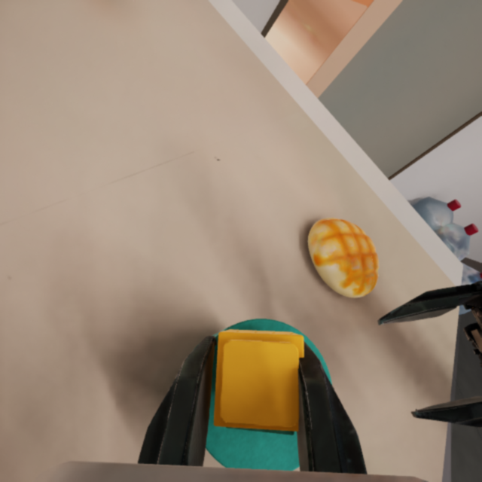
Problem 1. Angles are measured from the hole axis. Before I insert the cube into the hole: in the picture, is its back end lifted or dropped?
Dropped

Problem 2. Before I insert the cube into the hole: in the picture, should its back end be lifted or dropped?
Lifted

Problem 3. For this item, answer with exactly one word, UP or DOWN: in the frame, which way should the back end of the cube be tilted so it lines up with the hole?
UP

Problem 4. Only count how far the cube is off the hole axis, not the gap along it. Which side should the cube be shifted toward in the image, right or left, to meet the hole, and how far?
Right, 2.7 mm

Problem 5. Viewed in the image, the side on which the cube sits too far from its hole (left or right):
Left

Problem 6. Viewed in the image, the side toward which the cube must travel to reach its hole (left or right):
Right

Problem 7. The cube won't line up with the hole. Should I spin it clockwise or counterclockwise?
Spin it 5° clockwise.

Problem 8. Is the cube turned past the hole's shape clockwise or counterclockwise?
counterclockwise

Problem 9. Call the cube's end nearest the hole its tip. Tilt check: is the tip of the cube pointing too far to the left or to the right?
right

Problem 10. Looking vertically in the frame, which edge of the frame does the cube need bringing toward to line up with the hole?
The bottom edge
